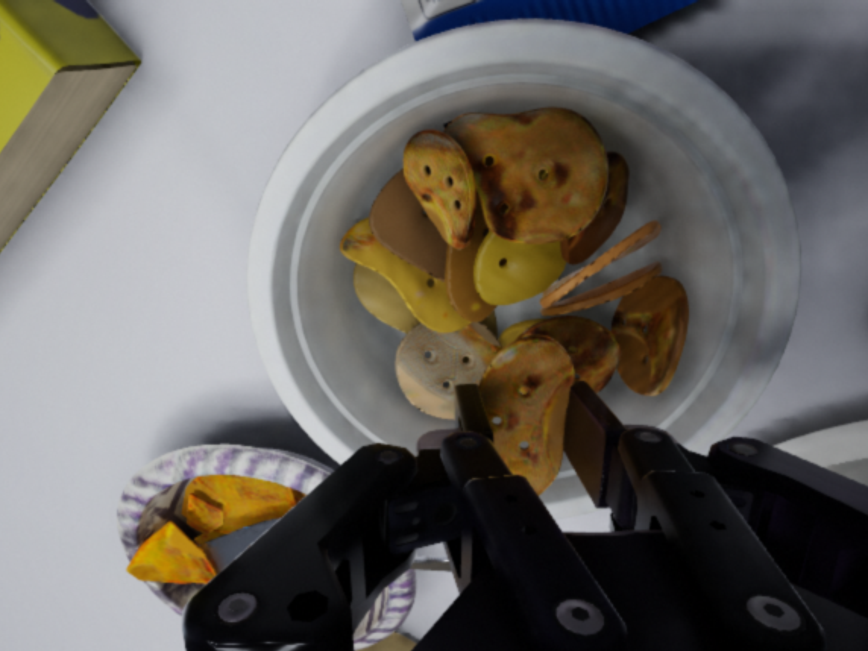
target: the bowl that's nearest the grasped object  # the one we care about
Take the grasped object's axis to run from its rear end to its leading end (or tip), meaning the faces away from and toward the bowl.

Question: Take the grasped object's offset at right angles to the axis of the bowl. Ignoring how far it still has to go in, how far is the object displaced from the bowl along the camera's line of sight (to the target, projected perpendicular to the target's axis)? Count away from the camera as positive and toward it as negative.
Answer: +28 mm

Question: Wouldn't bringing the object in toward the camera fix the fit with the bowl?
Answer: Yes

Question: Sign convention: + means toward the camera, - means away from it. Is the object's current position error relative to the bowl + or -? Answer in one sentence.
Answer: The error is -.

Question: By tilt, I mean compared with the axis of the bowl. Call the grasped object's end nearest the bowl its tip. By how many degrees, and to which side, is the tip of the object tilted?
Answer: 4° to the left

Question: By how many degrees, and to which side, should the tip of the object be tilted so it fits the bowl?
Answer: 4° to the right

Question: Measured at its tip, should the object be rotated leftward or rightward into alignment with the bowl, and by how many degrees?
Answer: Rightward, 4°

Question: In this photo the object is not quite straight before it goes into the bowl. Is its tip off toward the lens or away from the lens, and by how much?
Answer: Away from the lens, 9°

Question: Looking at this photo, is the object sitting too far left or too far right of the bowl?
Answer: It's sitting too far right.
